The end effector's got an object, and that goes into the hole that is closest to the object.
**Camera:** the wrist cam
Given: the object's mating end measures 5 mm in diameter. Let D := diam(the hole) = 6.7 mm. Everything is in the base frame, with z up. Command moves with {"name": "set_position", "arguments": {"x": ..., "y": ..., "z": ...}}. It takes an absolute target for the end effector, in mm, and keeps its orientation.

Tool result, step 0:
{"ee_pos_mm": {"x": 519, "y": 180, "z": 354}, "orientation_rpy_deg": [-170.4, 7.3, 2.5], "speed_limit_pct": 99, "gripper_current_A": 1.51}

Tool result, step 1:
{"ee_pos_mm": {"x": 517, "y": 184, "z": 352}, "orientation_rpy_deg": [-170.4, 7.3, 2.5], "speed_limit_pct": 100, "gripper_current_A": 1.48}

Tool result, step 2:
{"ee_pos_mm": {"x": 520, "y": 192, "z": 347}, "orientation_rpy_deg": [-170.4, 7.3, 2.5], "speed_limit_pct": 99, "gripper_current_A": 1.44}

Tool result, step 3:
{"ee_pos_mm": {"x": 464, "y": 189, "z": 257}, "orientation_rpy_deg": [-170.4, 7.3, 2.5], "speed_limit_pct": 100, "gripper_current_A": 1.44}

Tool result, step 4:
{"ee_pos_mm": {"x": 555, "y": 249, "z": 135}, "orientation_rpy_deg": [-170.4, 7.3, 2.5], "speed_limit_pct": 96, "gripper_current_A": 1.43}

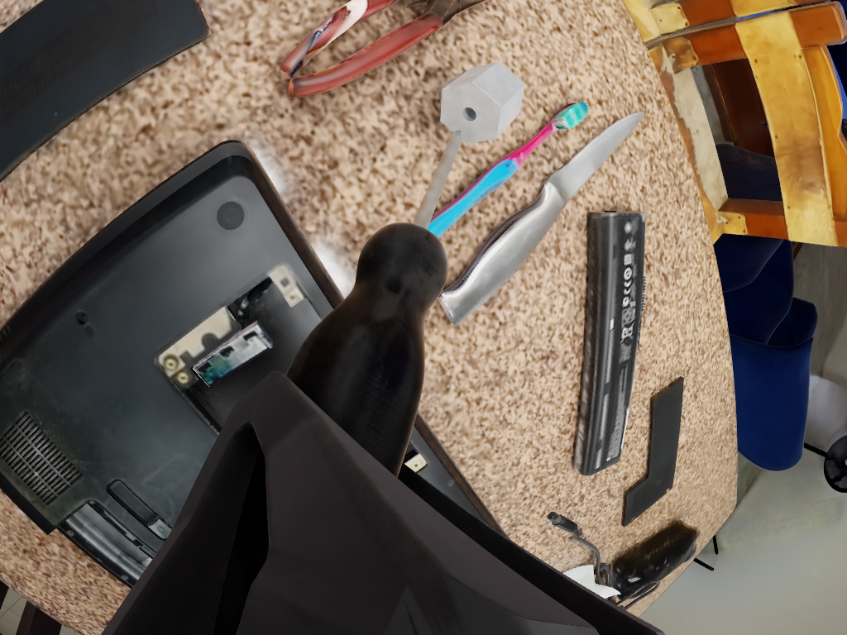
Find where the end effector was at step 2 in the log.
{"x": 520, "y": 192, "z": 347}
